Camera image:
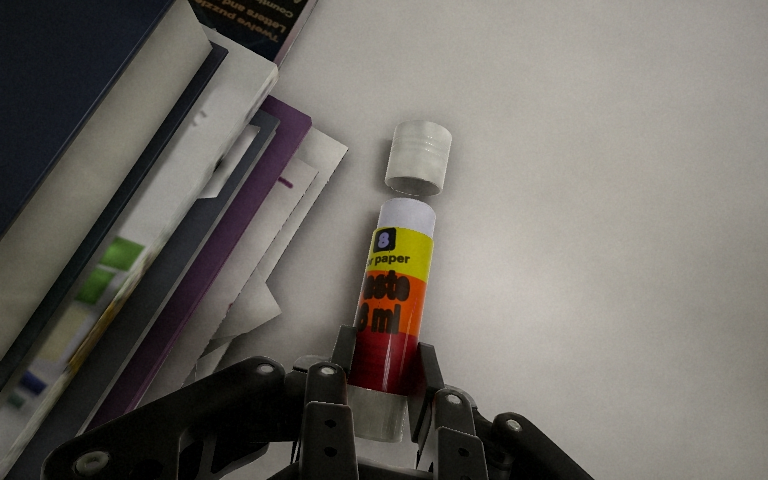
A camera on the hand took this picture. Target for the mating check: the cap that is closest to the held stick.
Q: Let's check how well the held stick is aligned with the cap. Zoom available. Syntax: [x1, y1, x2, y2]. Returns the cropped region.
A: [260, 80, 620, 440]
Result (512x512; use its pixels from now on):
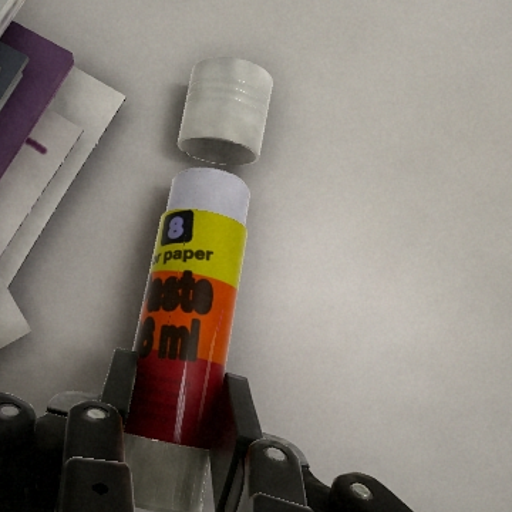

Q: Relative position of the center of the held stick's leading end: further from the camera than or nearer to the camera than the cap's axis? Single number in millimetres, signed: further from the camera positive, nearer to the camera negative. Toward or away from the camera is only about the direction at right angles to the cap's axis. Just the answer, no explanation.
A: -2.4

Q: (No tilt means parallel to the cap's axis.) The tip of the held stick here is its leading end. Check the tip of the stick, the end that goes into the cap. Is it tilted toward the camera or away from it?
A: Away from it

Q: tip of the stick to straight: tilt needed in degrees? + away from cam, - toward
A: -9°

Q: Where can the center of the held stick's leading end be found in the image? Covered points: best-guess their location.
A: (212, 182)

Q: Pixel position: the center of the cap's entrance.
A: (217, 151)

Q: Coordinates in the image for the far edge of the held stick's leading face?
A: (209, 195)

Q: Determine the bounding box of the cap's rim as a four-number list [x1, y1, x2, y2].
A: [179, 137, 256, 164]

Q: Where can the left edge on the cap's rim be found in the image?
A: (179, 144)

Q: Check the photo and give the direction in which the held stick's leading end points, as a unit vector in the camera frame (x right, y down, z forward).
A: [0.19, -0.93, 0.31]

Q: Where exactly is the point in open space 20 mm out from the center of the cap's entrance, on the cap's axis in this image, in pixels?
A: (207, 206)

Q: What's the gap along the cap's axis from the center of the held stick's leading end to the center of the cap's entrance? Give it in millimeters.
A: 11.8 mm

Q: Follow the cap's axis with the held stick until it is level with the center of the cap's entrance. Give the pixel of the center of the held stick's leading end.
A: (218, 149)

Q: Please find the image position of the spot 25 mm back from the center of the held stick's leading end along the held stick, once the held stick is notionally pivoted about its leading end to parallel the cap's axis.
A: (198, 253)
